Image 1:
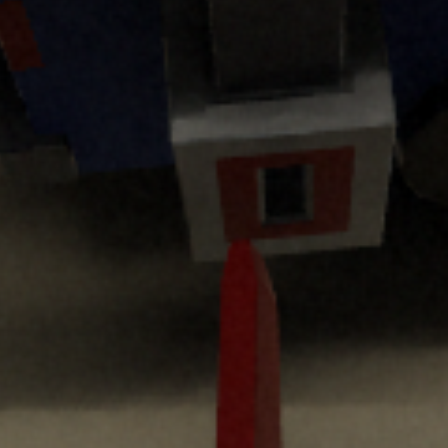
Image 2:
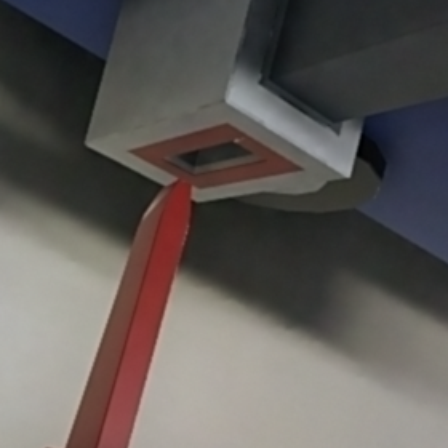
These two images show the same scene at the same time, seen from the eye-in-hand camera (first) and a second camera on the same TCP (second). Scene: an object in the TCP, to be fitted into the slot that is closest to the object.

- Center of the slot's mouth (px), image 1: [285, 196]
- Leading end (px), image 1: [247, 249]
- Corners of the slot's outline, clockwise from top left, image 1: [261, 170], [310, 166], [308, 219], [263, 223]
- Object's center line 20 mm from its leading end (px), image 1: [252, 433]
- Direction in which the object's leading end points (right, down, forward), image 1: [-0.04, -0.95, 0.32]
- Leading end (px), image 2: [176, 186]
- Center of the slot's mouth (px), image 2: [212, 159]
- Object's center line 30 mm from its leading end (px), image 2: [103, 406]
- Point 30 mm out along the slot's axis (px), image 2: [153, 376]
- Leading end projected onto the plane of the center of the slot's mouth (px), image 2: [188, 144]
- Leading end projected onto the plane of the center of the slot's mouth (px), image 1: [243, 199]

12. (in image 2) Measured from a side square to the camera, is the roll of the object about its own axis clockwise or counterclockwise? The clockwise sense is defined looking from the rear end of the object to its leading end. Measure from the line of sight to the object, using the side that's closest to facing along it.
Clockwise

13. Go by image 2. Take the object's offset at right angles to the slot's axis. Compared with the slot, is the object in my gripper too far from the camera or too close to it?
It's too close to the camera.

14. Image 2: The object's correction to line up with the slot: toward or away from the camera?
Away

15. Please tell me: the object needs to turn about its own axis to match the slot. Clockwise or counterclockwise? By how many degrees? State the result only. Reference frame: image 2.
Clockwise, 16°

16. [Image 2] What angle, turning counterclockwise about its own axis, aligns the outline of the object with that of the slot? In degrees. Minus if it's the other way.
-16

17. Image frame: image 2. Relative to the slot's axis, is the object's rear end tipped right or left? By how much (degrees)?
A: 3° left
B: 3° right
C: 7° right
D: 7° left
A

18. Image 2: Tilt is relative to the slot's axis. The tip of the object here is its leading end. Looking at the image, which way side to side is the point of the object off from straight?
Right

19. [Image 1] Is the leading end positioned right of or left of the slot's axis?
Left

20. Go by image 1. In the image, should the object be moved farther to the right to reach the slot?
Yes
